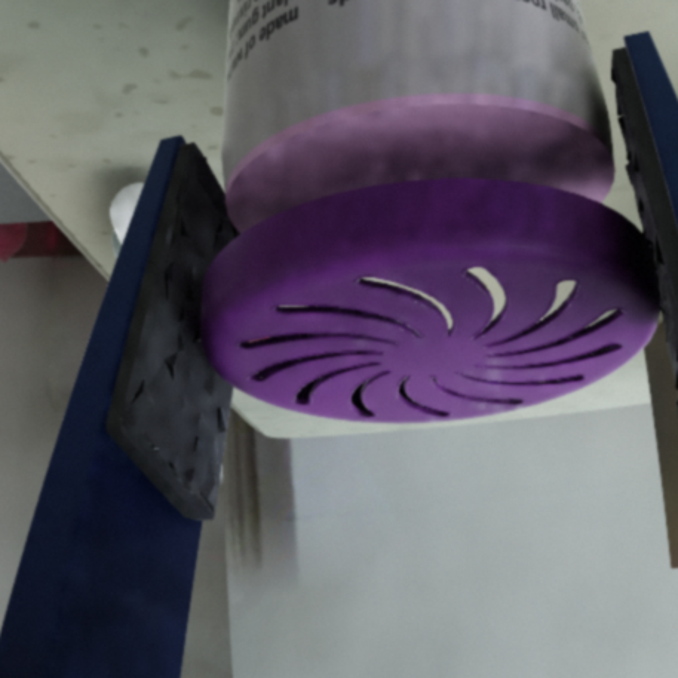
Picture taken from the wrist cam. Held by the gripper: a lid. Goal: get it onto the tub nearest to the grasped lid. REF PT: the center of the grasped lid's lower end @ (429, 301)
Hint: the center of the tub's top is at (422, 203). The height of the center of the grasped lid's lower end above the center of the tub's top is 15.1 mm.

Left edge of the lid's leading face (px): (209, 317)
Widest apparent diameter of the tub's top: 387 px
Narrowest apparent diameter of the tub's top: 164 px
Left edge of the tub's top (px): (229, 222)
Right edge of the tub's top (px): (614, 183)
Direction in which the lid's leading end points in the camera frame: [-0.05, -0.82, 0.57]
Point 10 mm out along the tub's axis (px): (428, 268)
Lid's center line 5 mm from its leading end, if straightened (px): (432, 336)
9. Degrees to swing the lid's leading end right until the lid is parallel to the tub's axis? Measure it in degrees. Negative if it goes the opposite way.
-1
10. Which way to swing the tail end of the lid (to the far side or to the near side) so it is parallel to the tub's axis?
Far side
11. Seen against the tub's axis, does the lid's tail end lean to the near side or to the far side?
Near side
